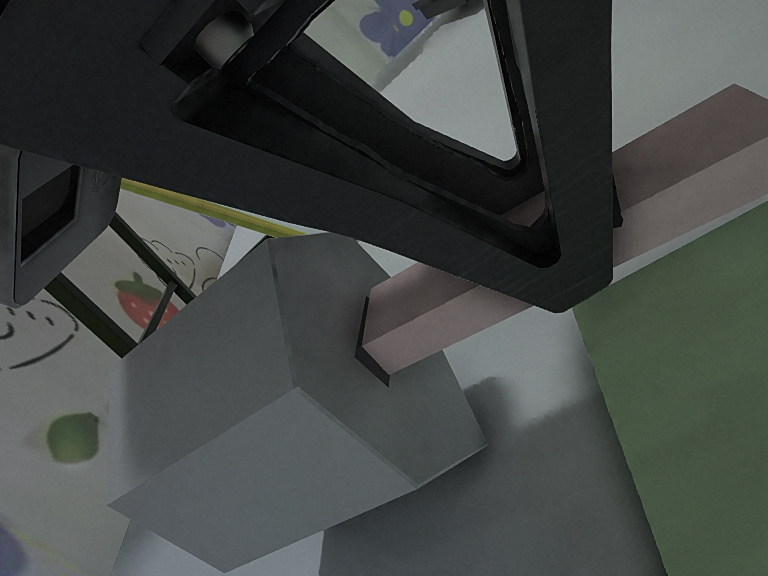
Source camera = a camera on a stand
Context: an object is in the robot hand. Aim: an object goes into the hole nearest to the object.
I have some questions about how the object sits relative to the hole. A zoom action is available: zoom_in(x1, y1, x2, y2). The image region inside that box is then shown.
zoom_in(308, 60, 768, 520)
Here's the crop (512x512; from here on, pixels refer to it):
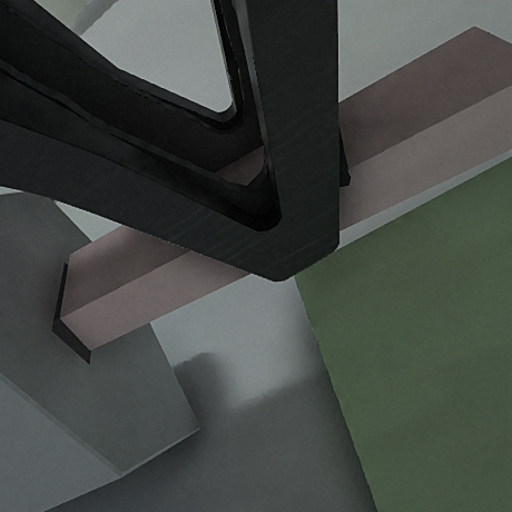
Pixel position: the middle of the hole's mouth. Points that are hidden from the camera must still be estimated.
[76, 310]
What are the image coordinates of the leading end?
[79, 300]
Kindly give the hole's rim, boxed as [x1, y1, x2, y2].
[51, 261, 97, 365]
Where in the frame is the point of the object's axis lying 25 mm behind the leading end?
[195, 239]
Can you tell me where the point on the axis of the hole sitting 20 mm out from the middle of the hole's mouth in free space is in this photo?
[160, 258]
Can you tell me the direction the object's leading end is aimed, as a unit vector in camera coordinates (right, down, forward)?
[-0.81, 0.45, 0.38]
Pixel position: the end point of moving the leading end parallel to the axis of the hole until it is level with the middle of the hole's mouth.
[70, 305]
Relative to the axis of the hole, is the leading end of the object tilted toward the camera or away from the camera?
toward
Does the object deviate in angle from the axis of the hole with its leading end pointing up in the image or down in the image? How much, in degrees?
4.1 degrees up
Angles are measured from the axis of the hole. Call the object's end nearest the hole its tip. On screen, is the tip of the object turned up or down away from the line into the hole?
up
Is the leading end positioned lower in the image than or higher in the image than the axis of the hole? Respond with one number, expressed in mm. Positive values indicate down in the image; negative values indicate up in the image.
-1.4
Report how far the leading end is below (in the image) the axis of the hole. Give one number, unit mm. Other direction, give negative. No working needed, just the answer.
-1.4
